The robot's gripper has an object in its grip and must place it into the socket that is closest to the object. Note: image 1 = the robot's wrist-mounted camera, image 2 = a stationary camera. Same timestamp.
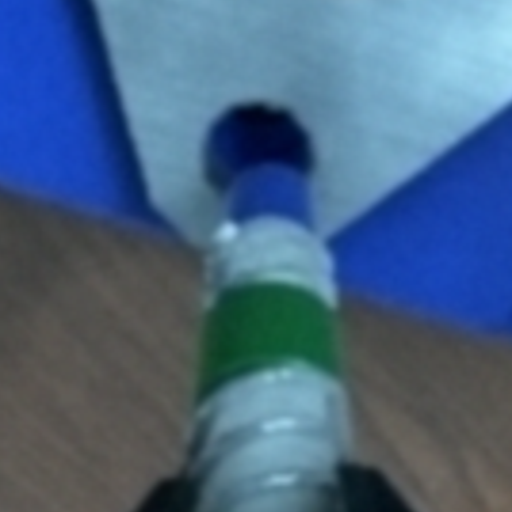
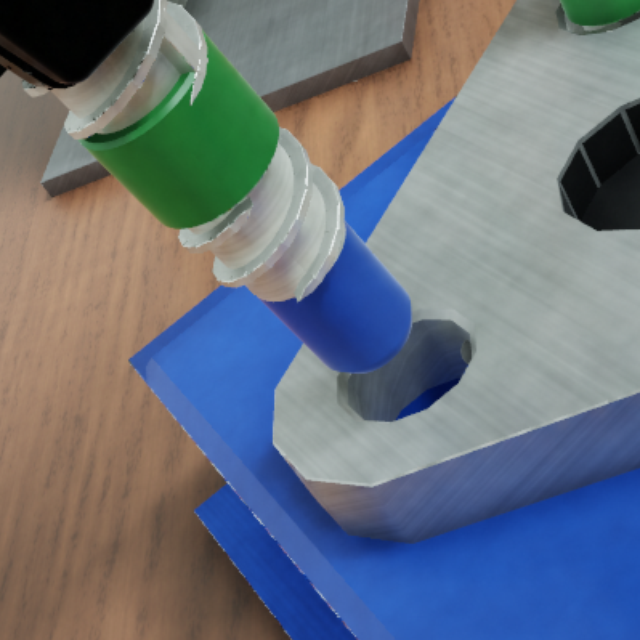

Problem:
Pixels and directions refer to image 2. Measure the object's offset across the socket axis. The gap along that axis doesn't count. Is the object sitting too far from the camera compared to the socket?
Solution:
No
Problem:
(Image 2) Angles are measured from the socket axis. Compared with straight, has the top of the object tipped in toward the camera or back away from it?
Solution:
It has tipped 5 degrees in toward the camera.
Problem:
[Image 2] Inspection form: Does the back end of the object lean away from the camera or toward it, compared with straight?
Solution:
The back end leans 5° toward the camera.
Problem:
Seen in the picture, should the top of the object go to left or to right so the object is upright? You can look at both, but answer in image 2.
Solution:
right
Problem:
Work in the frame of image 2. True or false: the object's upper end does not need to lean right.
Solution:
false
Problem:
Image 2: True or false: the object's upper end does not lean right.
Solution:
true
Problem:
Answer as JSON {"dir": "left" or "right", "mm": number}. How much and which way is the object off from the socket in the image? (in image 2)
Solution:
{"dir": "left", "mm": 1.6}
